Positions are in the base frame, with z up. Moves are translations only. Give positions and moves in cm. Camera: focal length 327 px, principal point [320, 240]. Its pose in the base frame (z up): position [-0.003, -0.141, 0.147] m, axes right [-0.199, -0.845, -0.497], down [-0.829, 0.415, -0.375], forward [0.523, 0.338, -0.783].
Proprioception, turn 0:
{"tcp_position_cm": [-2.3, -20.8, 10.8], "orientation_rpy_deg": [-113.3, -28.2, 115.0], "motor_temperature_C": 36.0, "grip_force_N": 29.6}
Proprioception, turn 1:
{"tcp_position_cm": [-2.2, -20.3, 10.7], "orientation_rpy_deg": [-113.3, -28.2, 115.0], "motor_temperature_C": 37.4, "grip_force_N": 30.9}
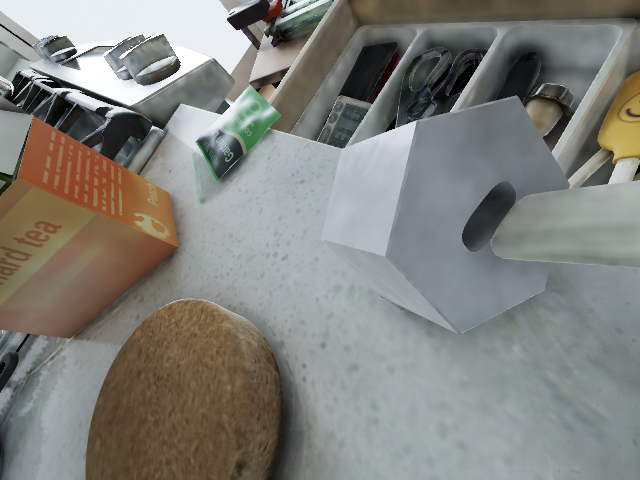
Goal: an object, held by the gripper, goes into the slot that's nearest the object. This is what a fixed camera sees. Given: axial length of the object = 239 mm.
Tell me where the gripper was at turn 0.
[-2.3, -20.8, 10.8]

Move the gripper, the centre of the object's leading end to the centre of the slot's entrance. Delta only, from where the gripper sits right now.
[0.6, 0.2, -0.5]

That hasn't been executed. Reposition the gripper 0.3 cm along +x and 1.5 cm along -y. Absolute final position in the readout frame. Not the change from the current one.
[-1.9, -21.8, 10.7]

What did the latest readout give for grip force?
30.9 N
